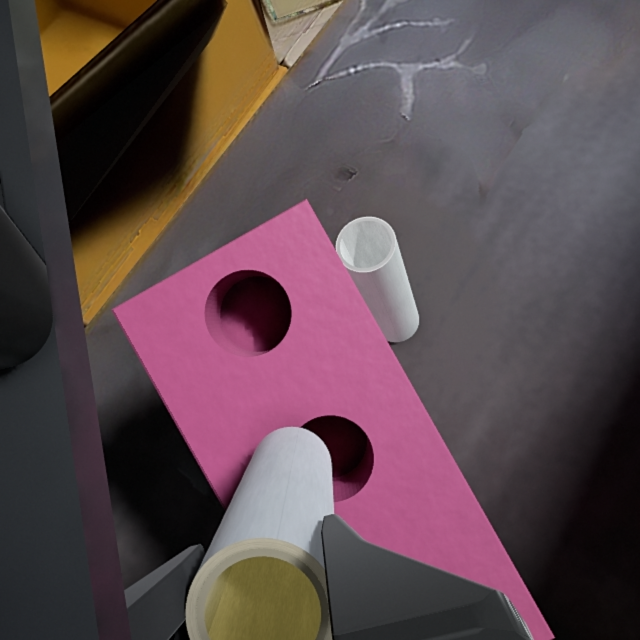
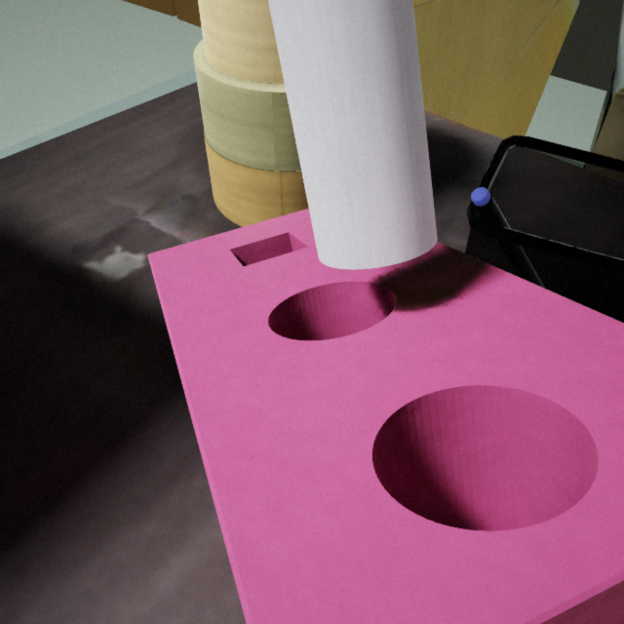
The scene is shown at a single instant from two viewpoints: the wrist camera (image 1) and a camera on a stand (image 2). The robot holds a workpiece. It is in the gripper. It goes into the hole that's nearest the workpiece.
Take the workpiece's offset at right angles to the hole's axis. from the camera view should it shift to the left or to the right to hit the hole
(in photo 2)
to the left

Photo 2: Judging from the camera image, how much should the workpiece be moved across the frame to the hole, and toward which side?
14.0 mm toward the left

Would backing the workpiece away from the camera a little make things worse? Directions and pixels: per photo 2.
No

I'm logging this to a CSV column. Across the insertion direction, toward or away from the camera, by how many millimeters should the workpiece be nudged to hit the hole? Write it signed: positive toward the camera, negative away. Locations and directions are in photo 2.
-3.2
